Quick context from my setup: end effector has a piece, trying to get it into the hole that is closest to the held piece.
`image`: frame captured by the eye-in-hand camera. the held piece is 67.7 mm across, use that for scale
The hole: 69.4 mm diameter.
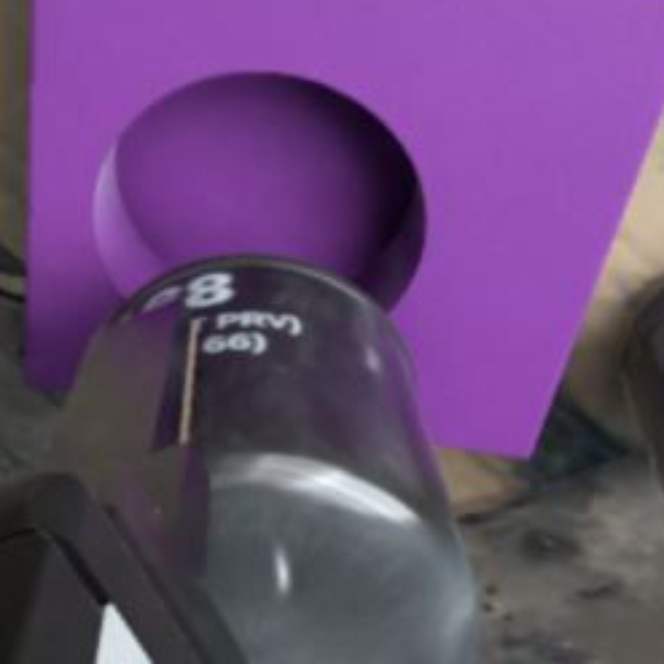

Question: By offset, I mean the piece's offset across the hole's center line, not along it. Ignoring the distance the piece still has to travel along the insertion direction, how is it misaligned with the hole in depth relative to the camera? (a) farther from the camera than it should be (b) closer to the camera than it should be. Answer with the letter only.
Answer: a

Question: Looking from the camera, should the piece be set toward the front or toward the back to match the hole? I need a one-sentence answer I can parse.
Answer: It should be set toward the front.

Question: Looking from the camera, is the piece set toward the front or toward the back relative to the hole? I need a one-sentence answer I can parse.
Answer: It is set toward the back.

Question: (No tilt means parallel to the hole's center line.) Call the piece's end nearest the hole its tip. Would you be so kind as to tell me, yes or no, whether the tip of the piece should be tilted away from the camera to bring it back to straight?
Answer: No

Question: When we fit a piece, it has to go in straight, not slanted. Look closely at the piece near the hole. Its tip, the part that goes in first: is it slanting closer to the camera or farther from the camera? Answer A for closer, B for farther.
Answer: B

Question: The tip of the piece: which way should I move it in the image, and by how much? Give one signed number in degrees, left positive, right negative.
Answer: -3°
